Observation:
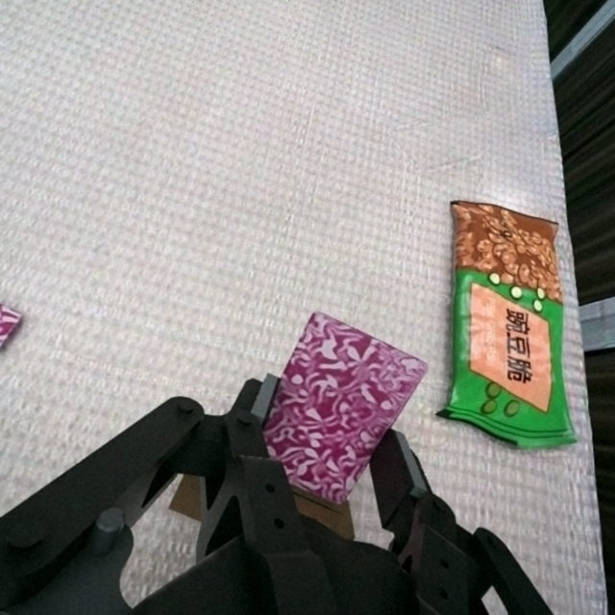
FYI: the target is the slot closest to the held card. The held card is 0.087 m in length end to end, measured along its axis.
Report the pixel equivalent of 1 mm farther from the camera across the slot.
1.3
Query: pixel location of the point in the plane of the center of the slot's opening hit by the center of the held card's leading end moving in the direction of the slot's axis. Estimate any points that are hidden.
(288, 488)
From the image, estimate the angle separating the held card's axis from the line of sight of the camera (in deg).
50 degrees
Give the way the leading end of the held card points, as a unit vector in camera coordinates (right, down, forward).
[-0.43, 0.87, 0.24]
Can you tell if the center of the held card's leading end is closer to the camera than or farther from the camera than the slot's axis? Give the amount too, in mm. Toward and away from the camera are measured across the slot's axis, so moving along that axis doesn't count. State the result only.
farther, 2.5 mm
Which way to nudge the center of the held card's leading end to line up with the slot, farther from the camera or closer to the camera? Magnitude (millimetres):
closer, 2.5 mm
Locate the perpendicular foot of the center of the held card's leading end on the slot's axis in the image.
(281, 482)
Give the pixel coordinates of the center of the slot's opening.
(279, 486)
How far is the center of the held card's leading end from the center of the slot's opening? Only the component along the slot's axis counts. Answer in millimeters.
2.5 mm
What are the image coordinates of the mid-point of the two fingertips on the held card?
(326, 422)
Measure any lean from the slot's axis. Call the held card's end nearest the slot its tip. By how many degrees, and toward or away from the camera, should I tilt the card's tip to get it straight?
5 degrees, toward the camera.
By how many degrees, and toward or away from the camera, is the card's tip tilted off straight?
5 degrees, away from the camera.
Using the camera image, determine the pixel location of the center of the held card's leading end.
(290, 484)
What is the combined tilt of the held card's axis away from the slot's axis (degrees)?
5 degrees
